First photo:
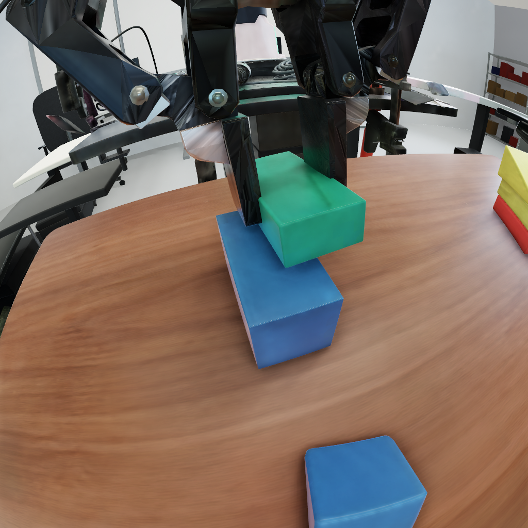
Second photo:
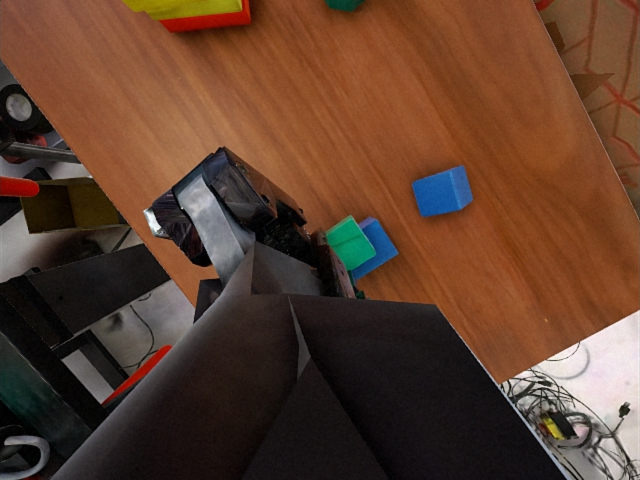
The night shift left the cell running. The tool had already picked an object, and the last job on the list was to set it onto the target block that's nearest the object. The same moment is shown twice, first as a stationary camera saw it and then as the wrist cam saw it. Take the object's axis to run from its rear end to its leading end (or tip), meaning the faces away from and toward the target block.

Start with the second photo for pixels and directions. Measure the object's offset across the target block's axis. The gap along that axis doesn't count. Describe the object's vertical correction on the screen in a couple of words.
Move it down
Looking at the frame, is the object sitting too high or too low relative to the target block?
Too high
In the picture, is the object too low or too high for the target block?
It's too high in the picture.
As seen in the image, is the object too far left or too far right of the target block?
Too far left
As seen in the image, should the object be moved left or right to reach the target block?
Right
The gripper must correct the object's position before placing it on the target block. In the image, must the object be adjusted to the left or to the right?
To the right
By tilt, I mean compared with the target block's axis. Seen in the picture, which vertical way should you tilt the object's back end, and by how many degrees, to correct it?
Up, 6°
